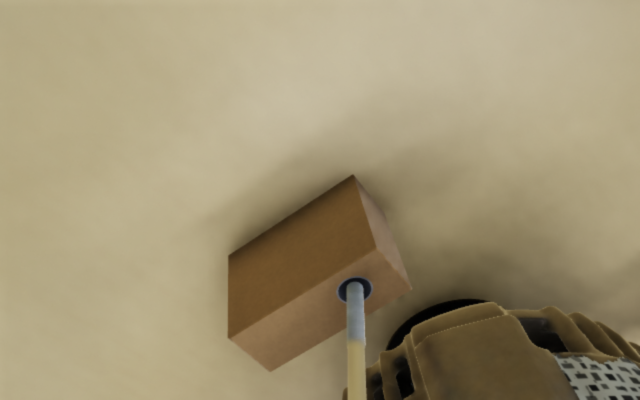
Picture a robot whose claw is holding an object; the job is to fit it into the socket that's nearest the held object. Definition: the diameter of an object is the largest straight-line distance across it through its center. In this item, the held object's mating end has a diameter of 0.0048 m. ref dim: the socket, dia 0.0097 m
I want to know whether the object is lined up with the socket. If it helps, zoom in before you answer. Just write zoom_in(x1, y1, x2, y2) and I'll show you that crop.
zoom_in(300, 260, 430, 390)
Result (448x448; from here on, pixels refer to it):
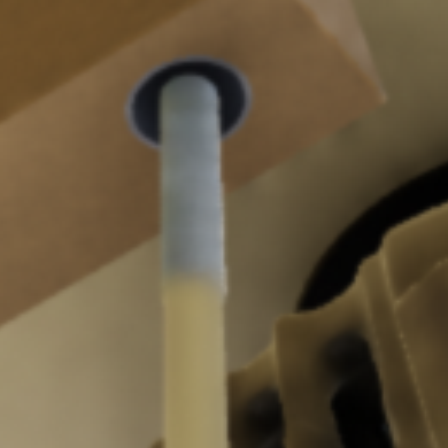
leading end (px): (188, 92)
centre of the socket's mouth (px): (188, 105)
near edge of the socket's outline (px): (178, 63)
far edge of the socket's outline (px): (199, 145)
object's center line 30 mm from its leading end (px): (194, 353)
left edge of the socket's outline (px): (132, 118)
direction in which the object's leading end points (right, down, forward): [0.04, -0.49, 0.87]
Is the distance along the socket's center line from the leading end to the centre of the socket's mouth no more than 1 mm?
yes
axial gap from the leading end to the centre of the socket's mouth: 0.8 mm
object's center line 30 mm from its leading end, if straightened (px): (259, 371)
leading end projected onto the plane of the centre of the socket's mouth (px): (187, 86)
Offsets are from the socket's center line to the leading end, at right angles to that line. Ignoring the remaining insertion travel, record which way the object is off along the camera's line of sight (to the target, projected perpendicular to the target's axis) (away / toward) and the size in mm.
Toward, 2.1 mm
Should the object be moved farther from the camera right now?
Yes
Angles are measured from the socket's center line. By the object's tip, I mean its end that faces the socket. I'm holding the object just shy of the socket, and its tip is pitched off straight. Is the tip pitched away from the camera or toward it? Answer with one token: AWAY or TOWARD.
AWAY
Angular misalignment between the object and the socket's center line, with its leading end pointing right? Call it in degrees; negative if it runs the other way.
8
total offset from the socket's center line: 2.1 mm
